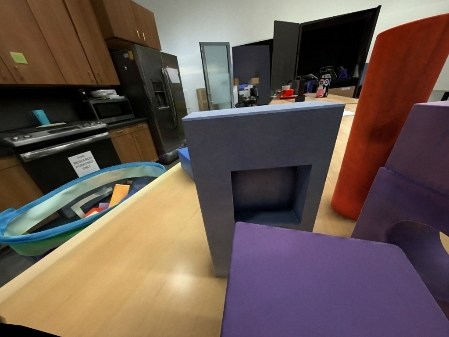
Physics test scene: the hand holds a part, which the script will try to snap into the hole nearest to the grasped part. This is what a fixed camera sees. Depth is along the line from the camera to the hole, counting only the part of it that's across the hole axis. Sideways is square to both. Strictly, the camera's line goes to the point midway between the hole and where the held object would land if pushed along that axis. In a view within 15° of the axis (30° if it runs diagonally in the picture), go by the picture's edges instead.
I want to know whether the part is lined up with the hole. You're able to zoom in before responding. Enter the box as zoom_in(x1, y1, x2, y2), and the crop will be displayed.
zoom_in(199, 87, 449, 337)
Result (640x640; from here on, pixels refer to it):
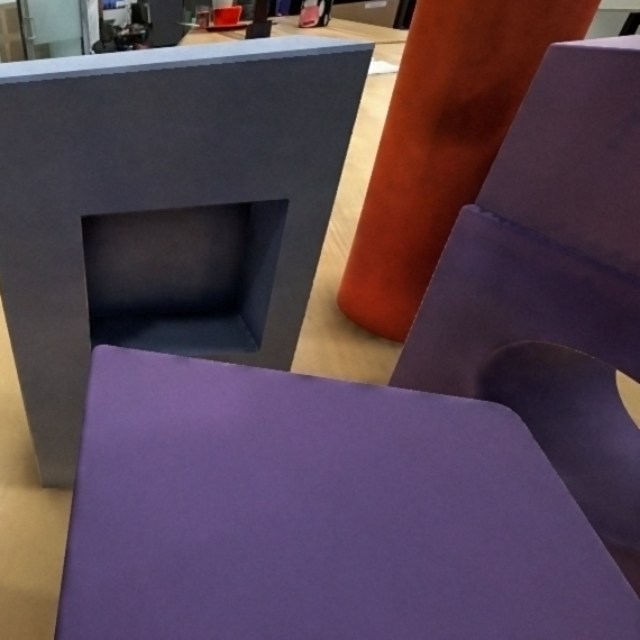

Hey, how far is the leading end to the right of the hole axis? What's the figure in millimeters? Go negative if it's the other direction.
0

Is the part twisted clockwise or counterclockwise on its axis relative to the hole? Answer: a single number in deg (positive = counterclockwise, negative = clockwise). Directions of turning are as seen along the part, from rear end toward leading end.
-6

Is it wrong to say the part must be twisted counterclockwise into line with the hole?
No

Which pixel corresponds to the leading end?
(231, 429)

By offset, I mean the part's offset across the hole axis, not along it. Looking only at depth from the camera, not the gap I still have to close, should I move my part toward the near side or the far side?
Toward the far side.

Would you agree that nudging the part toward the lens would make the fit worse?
Yes

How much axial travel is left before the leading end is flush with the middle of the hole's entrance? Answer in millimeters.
31 mm

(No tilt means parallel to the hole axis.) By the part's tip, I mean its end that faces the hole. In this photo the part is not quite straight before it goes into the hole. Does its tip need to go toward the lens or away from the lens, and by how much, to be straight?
Away from the lens, 11°

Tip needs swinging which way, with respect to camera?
Away from the camera.

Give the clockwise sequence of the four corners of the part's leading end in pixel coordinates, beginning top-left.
(93, 334), (512, 397), (321, 491), (85, 446)

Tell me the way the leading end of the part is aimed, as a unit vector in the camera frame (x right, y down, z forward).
[0.17, -0.68, 0.72]

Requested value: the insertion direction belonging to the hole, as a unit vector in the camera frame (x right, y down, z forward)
[0.01, -0.46, 0.89]

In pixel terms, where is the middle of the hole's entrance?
(178, 290)

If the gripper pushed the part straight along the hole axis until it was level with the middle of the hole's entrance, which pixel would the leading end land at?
(173, 279)

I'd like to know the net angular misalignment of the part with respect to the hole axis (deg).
18
